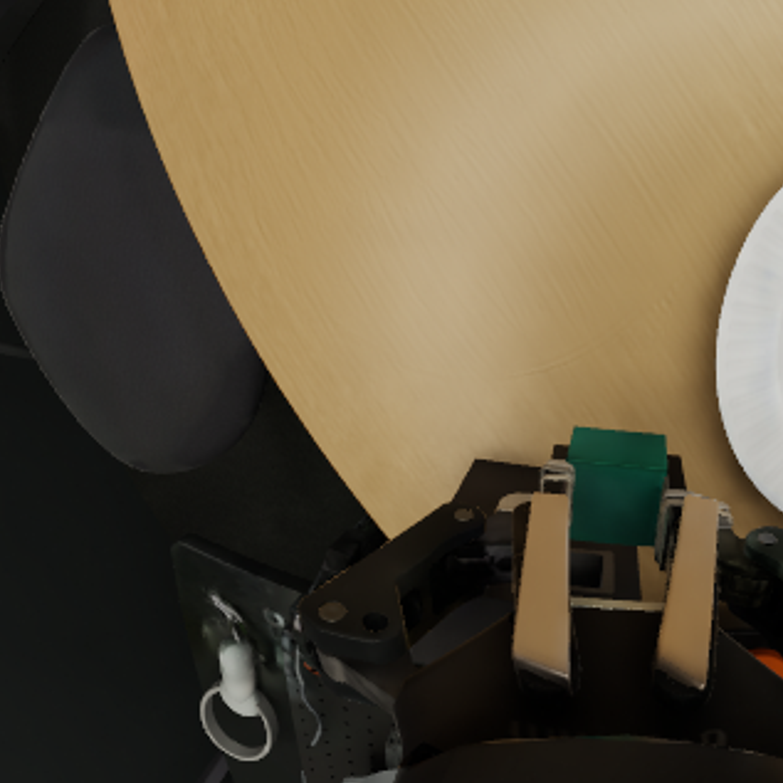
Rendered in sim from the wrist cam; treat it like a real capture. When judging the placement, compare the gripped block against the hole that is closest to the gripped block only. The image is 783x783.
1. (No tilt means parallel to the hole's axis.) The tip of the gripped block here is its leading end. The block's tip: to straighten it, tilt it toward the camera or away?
Toward, by 10°.
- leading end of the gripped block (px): (610, 524)
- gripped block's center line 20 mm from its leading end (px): (614, 480)
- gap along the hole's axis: 24.0 mm
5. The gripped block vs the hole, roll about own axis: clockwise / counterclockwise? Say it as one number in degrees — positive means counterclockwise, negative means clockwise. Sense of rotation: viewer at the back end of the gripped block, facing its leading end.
-2
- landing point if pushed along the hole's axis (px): (603, 576)
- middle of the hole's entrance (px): (559, 566)
